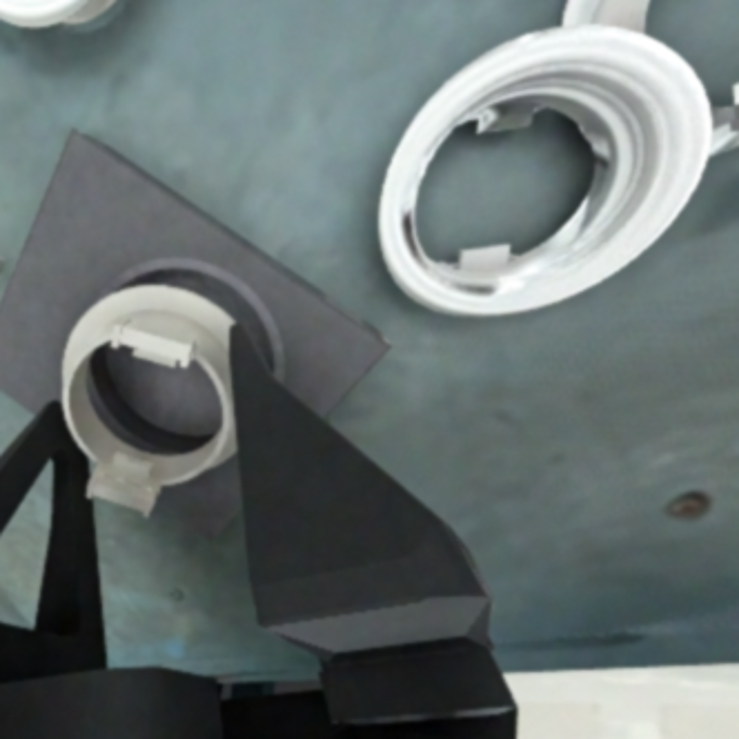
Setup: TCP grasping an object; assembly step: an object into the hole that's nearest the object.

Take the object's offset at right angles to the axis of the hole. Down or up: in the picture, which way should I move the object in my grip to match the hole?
up
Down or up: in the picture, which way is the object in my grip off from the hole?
down
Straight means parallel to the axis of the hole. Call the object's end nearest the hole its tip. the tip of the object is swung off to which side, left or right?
left
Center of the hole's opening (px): x=176, y=366
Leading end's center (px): x=159, y=387
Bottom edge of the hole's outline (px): x=176, y=451
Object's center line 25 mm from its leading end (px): x=135, y=425
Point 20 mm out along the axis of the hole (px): x=158, y=386
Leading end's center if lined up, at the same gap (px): x=163, y=380
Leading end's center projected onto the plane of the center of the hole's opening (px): x=172, y=372
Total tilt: 5 degrees
